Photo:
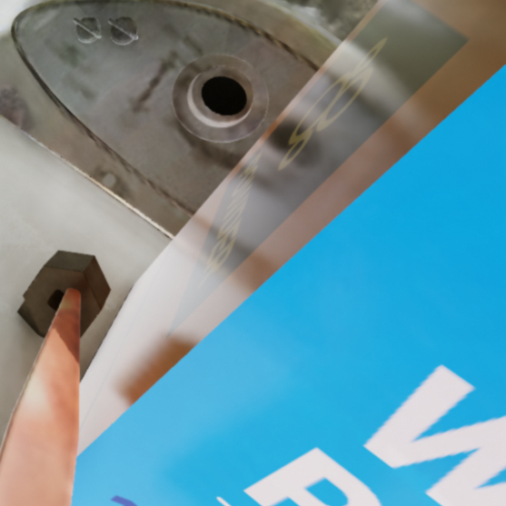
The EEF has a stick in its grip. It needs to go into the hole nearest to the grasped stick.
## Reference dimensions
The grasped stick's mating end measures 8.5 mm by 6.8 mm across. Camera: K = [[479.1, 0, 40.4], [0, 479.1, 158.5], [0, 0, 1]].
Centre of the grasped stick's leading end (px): (72, 295)
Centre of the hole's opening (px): (60, 303)
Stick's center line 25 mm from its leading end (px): (66, 323)
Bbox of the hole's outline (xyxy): [45, 287, 76, 318]
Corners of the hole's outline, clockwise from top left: (56, 287), (76, 303), (65, 318), (45, 303)
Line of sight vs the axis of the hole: 27°
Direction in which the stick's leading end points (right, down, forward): [0.16, -0.14, 0.98]
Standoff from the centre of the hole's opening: 0.0023 m
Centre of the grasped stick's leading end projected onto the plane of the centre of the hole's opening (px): (73, 293)
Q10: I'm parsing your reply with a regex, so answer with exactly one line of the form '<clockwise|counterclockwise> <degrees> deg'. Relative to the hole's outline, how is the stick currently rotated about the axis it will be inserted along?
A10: counterclockwise 15 deg
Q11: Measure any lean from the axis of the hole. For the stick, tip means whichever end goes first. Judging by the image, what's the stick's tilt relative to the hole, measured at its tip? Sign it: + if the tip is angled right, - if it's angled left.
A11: -8°
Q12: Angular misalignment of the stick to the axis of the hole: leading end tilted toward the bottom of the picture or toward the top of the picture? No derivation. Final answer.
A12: Up
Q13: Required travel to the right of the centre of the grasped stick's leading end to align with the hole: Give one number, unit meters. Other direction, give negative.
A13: -0.0056
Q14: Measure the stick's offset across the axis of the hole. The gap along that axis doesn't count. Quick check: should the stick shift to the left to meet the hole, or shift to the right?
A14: It should shift to the left.
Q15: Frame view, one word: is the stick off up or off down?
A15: up
